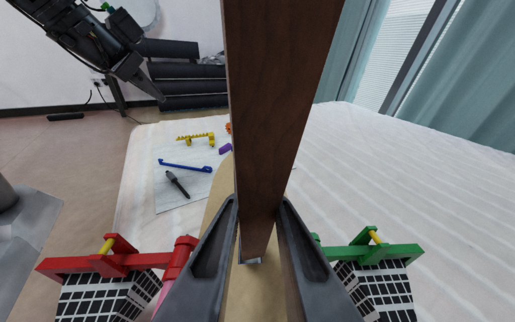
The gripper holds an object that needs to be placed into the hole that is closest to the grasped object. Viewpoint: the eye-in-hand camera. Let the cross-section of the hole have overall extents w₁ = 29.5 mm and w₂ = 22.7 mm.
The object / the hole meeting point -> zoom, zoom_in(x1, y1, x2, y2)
zoom_in(180, 160, 300, 280)
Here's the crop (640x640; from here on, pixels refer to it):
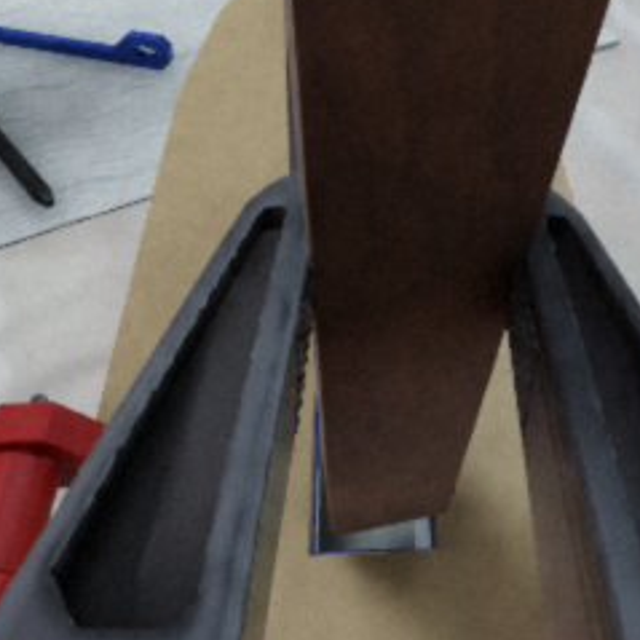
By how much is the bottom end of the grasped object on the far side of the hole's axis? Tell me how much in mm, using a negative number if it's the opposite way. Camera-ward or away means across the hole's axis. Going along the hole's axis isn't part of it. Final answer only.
-3
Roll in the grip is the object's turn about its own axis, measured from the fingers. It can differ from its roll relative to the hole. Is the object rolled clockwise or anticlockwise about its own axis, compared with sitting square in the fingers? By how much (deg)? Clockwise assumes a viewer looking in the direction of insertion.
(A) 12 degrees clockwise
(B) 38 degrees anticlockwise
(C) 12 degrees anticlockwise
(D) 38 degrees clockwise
C
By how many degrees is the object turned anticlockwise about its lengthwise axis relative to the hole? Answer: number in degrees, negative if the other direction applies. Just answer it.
+8
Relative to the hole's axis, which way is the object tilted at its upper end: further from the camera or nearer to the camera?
nearer
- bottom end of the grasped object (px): (380, 463)
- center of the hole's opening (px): (372, 467)
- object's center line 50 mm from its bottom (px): (388, 365)
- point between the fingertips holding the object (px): (409, 211)
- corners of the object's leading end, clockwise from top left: (318, 416), (422, 396), (445, 514), (332, 538)
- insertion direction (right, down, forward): [-0.06, 0.82, 0.57]
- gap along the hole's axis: 8 mm
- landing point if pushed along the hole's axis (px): (378, 484)
